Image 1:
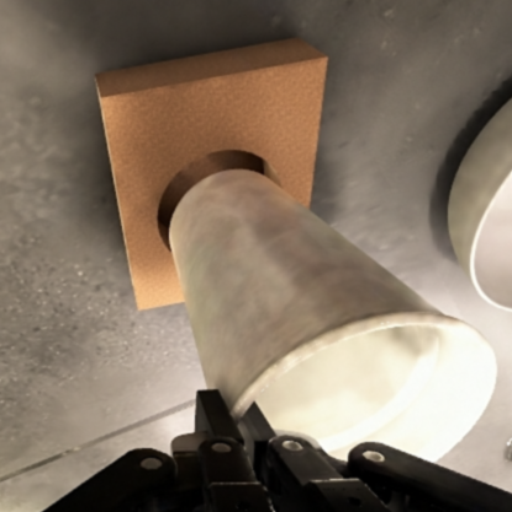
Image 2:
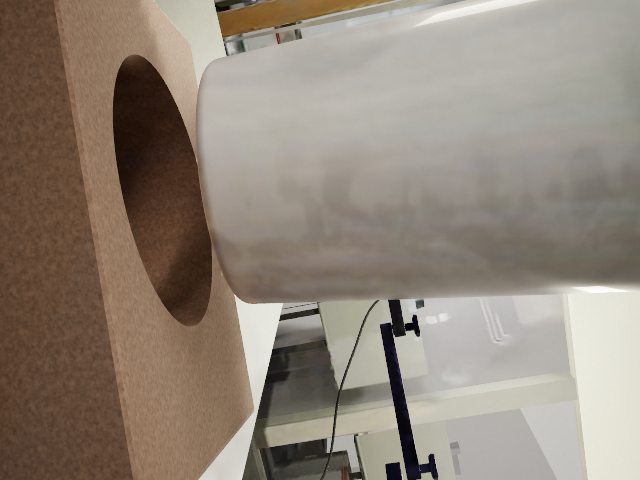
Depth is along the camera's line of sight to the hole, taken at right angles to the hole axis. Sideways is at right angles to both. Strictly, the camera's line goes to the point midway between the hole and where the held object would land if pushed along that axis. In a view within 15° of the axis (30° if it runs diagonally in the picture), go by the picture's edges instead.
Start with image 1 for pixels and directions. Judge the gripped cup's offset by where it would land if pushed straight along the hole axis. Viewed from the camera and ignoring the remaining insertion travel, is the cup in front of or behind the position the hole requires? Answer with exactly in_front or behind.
in_front

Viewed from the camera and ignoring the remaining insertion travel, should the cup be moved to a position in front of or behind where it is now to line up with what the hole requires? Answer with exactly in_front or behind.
behind

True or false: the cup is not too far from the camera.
True

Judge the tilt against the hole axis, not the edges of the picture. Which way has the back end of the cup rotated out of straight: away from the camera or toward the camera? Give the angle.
Toward the camera, 3°

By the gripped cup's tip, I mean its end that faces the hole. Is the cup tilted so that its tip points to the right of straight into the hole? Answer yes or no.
no

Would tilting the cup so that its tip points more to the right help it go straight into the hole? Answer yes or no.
yes
